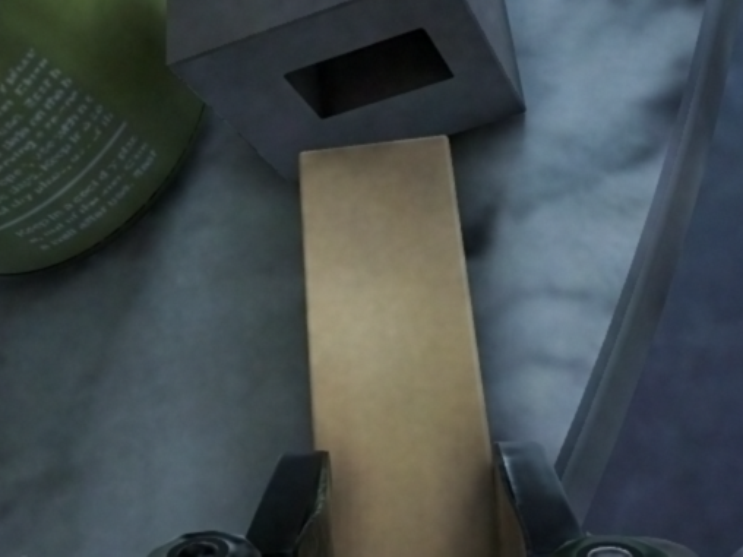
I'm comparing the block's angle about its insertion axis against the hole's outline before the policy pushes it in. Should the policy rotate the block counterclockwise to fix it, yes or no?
Yes.
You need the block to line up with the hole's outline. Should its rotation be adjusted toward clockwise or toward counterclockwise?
It should be adjusted toward counterclockwise.
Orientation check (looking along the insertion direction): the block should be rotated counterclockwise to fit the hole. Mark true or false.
True
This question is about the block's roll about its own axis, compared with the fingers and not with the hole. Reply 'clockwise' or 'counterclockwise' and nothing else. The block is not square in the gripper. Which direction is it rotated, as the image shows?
counterclockwise
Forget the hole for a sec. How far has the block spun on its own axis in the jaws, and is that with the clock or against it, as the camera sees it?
2 degrees against the clock
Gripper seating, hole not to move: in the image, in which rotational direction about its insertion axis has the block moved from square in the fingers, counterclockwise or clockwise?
Counterclockwise
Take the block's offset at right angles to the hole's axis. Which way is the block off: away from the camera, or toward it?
away
